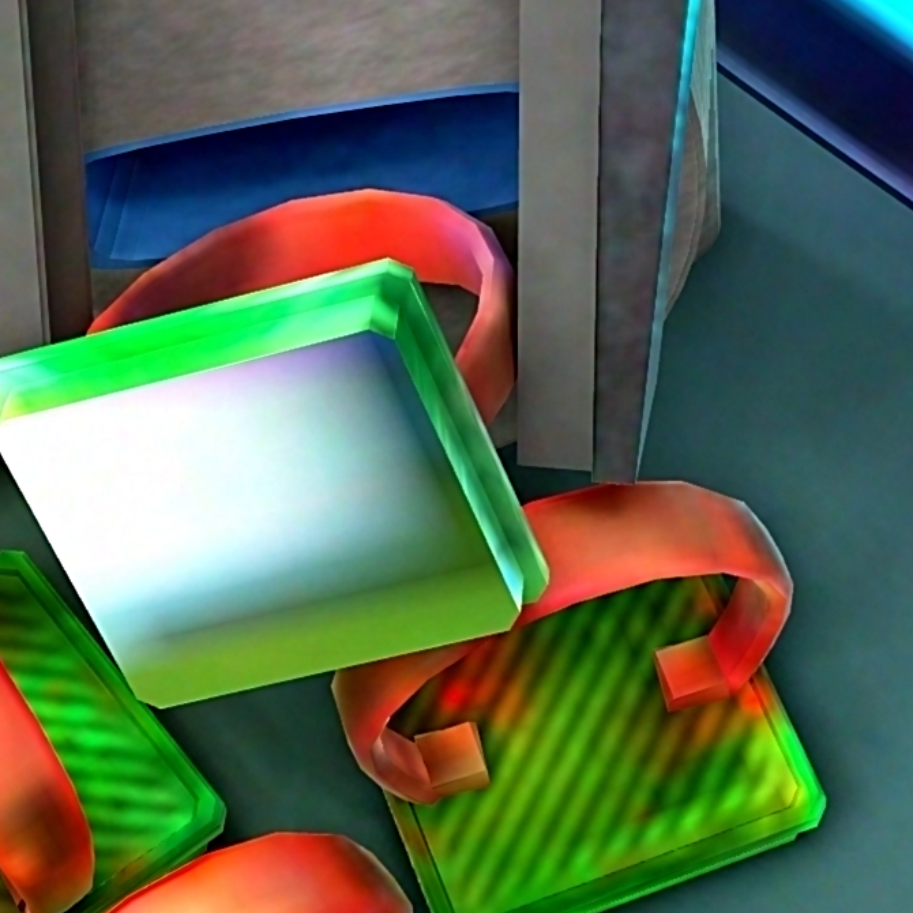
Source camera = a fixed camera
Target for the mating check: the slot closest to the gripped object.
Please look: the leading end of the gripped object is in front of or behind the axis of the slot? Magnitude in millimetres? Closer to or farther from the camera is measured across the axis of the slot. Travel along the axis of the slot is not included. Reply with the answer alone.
Behind, 6 mm

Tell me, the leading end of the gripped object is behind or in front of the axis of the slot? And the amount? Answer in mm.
Behind, 6 mm
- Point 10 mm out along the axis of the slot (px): [304, 233]
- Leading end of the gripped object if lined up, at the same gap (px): [313, 190]
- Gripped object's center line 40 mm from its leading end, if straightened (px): [269, 481]
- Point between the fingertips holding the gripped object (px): [300, 422]
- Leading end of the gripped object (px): [315, 239]
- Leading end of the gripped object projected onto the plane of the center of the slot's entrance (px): [317, 226]

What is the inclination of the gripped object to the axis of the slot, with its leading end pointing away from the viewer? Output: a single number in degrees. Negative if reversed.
1

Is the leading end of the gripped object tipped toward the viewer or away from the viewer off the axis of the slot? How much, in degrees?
Away, 1°
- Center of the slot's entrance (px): [315, 177]
